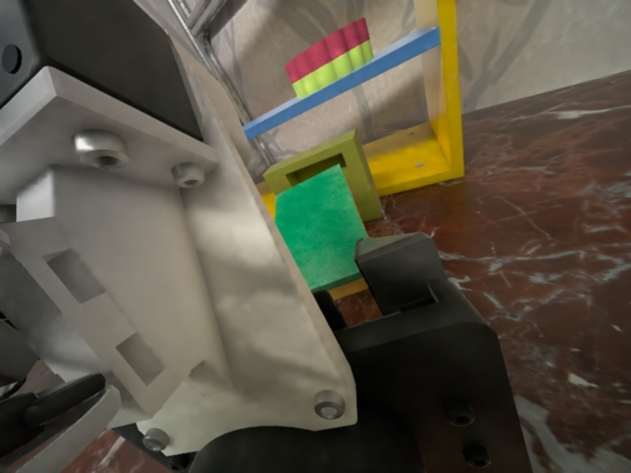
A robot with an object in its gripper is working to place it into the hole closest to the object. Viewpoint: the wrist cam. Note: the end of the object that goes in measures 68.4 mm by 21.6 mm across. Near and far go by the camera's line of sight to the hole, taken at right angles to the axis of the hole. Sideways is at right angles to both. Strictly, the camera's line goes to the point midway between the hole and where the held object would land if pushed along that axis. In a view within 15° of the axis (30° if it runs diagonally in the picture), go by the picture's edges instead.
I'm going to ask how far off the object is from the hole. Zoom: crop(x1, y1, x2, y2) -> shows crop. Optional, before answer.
crop(170, 110, 390, 330)
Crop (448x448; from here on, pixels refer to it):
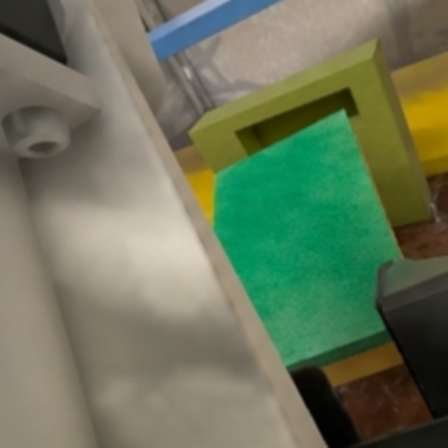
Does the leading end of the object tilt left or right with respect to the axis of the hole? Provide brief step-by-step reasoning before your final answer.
Leading end at (287, 159)
50 mm back along its center line: (299, 227)
If it were straight, that would be at (257, 220)
The difference has a component of 40.5 px right
At about 2.48 px/mm, that's 40.5 / 2.48 = 16.3 mm
Its back end leans asin(16.3 / 50) = 19° that way, so its leading end points left
Answer: left
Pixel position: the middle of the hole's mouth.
(296, 129)
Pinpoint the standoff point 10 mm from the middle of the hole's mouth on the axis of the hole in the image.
(292, 137)
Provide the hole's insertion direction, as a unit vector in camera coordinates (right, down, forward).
[0.22, -0.65, 0.72]
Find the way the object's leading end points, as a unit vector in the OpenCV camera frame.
[-0.11, -0.71, 0.70]
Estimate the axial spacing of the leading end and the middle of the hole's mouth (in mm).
33.1 mm
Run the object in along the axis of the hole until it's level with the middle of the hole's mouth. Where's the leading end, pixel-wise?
(301, 128)
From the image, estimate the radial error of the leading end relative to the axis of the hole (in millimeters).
2.7 mm
